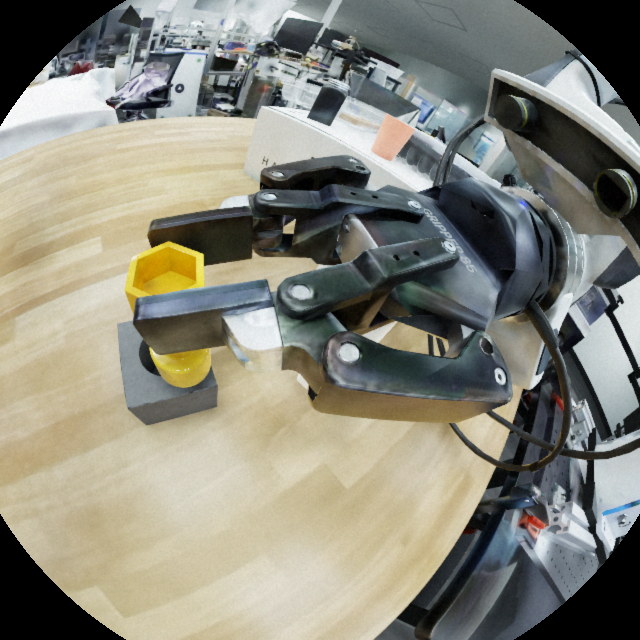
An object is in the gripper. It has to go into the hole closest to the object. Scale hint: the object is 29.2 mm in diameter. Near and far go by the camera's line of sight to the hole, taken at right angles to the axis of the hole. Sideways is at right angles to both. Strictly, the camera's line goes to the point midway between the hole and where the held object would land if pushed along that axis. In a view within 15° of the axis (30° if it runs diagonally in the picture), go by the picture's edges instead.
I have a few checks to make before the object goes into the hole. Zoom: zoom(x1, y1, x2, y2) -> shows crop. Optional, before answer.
zoom(110, 230, 360, 480)
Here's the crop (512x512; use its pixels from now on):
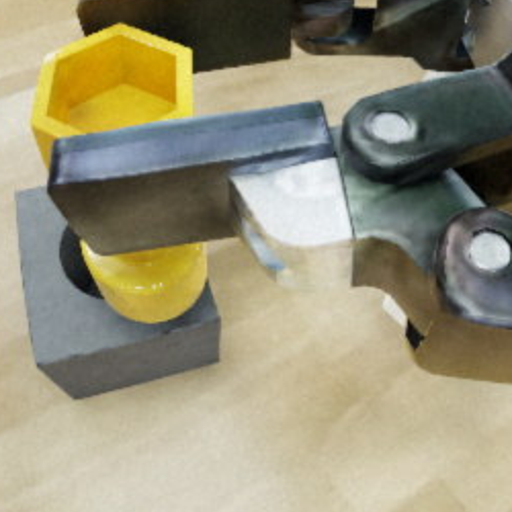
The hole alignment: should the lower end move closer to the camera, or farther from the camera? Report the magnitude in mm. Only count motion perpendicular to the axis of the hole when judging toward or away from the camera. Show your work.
Lower end at x=151, y=269, hole at x=111, y=246
Gap along the axis ≈ 3.8 mm
Pushed straight in, it lands at x=152, y=276
Its miss has a component of 38.8 px closer to the camera
Scale that way ≈ 3.43 px/mm
Offset = 38.8 / 3.43 = 11.3 mm
Final answer: farther, 11.3 mm
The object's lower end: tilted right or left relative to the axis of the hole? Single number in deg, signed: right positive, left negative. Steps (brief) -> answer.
Lower end at x=151, y=269
50 mm back along its center line: x=124, y=149
If it were straight, that would be at x=131, y=148
The difference has a component of 7.4 px left
At about 5.47 px/mm, that's 7.4 / 5.47 = 1.4 mm
Its upper end leans asin(1.4 / 50) = 2° that way, so its lower end points right
Final answer: 2
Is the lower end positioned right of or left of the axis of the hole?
right
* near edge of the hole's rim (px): x=124, y=298
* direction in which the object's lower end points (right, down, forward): [-0.34, 0.55, 0.76]
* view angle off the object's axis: 25°
